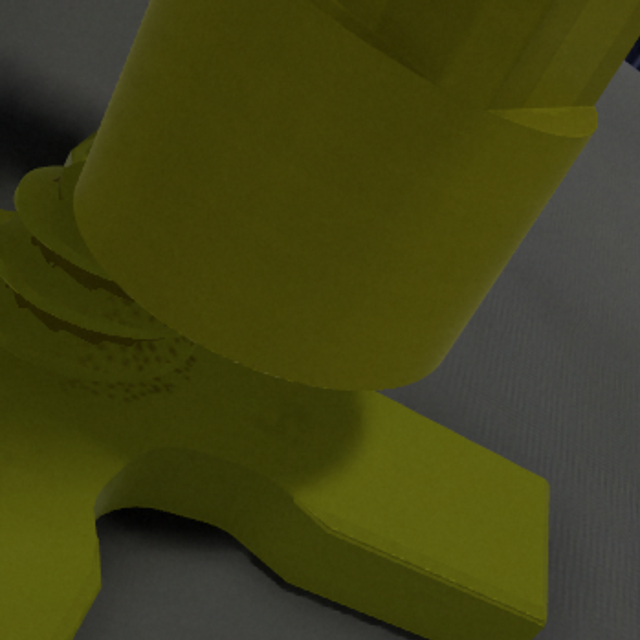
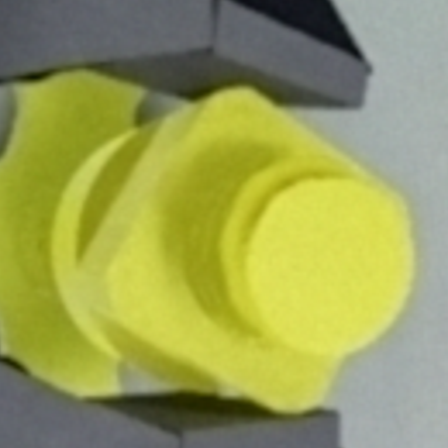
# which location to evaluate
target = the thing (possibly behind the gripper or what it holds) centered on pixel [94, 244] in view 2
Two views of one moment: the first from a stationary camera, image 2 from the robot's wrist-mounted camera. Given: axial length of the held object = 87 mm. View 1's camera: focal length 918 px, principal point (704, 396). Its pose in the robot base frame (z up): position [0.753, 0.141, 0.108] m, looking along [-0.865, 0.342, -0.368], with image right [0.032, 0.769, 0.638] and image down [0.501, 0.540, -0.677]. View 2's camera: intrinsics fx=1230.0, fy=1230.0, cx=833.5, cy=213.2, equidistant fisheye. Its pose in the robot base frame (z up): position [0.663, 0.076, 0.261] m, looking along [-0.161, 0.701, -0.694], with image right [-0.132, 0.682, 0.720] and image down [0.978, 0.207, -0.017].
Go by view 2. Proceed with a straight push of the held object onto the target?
No. Tilt the held object's tail end 4° right, pivoting on its leading end. Move the held object 12.6 mm left and 0.7 mm up in the image. Then push it straight on.
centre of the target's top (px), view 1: (160, 220)
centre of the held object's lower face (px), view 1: (282, 266)
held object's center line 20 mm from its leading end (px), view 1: (359, 122)
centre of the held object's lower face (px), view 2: (166, 248)
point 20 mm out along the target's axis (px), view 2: (119, 244)
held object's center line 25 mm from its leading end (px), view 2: (197, 250)
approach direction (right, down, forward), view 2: [-0.72, 0.02, 0.69]
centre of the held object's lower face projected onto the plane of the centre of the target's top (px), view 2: (163, 248)
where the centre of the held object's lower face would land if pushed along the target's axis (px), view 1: (272, 281)
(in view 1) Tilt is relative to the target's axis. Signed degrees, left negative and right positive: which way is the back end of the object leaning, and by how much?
-4°
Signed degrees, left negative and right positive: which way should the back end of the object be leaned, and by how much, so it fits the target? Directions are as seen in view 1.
+4°
